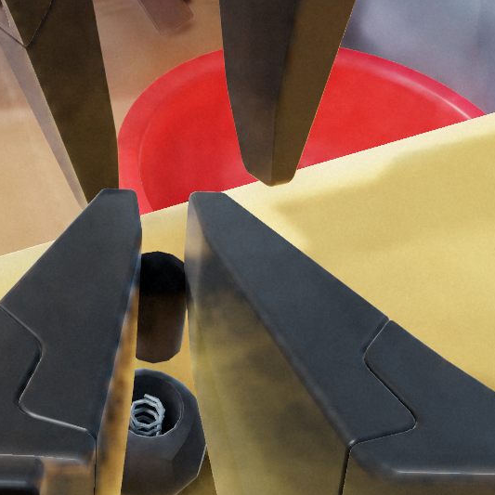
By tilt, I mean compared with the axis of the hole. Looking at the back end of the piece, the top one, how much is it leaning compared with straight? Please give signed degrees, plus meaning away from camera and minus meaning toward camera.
+4°
